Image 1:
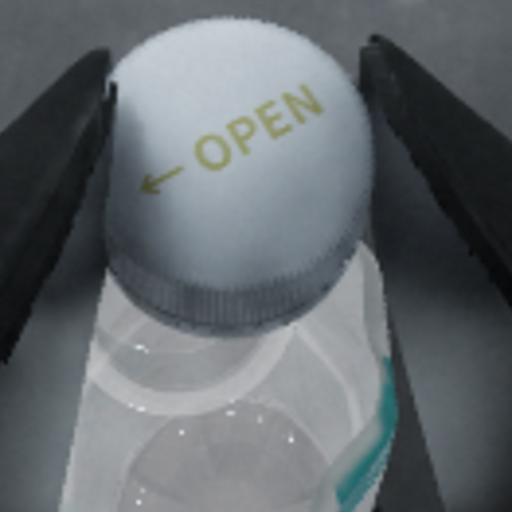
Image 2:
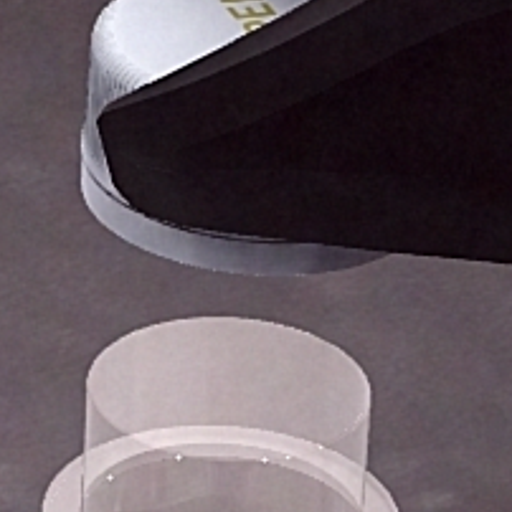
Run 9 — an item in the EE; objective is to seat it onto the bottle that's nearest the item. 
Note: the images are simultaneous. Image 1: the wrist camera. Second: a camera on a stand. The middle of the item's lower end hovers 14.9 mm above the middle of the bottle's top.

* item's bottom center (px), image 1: (227, 199)
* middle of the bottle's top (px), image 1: (174, 247)
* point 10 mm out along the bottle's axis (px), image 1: (167, 215)
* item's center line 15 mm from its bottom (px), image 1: (229, 140)
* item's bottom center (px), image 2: (255, 196)
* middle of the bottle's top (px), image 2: (229, 385)
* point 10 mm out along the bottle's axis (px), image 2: (235, 285)
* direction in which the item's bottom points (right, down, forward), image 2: [-0.06, 0.87, 0.50]
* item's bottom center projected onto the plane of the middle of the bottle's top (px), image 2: (245, 346)
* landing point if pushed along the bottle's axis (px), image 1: (232, 249)
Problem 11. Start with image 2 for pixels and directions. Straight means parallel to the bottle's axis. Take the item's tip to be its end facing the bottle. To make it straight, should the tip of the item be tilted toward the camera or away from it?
The tip should be tilted 3° away from the camera.
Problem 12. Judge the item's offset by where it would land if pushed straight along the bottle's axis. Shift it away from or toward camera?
Toward
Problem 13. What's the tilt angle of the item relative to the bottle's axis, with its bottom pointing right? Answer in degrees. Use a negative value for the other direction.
-1
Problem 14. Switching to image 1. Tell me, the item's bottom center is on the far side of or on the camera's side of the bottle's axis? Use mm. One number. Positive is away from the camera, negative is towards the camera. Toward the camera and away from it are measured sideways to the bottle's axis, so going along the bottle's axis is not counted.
-2
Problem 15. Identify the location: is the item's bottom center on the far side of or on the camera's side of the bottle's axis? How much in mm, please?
camera's side, 2 mm
